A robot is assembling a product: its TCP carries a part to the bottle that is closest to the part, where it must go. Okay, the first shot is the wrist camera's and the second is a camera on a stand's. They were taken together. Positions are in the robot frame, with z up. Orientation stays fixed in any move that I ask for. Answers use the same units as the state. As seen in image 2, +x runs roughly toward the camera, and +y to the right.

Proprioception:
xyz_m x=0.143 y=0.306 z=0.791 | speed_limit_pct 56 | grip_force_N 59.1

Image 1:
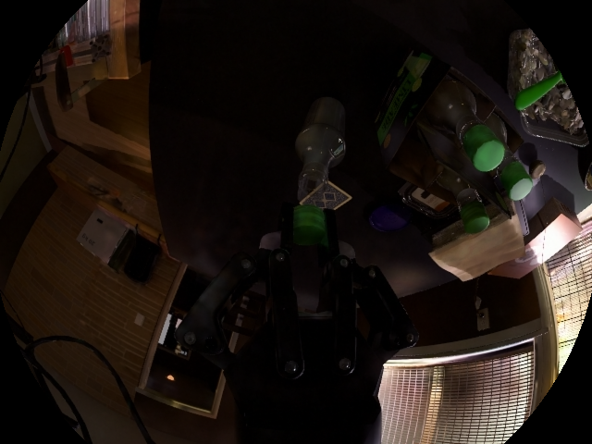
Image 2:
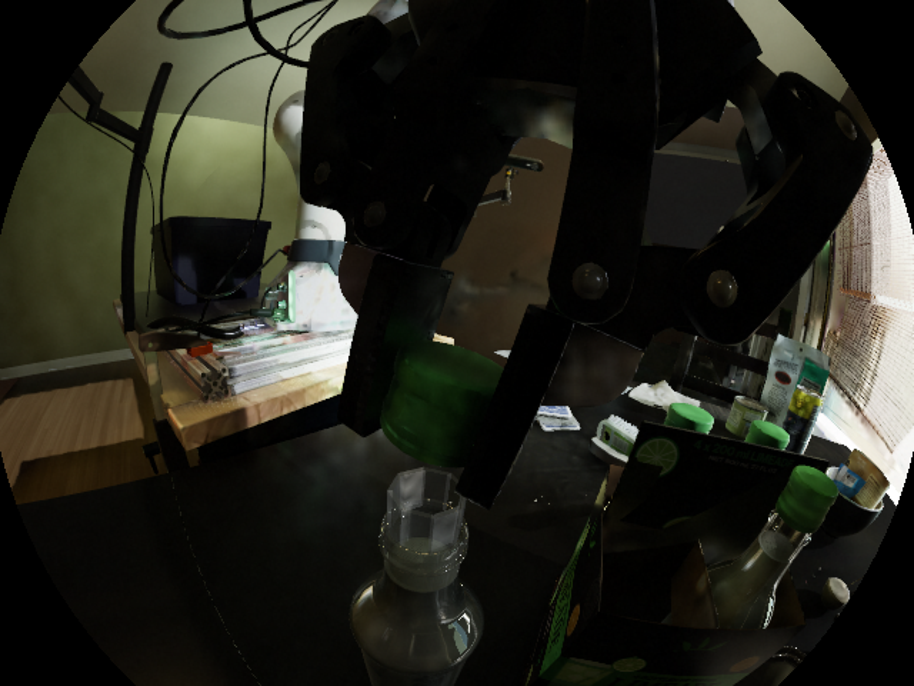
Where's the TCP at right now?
x=0.143 y=0.306 z=0.791
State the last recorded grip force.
59.1 N
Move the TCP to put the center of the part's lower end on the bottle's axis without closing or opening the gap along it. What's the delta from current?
x=0.000 y=0.000 z=0.000
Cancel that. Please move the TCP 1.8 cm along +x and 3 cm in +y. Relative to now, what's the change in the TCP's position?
x=0.018 y=0.030 z=0.000
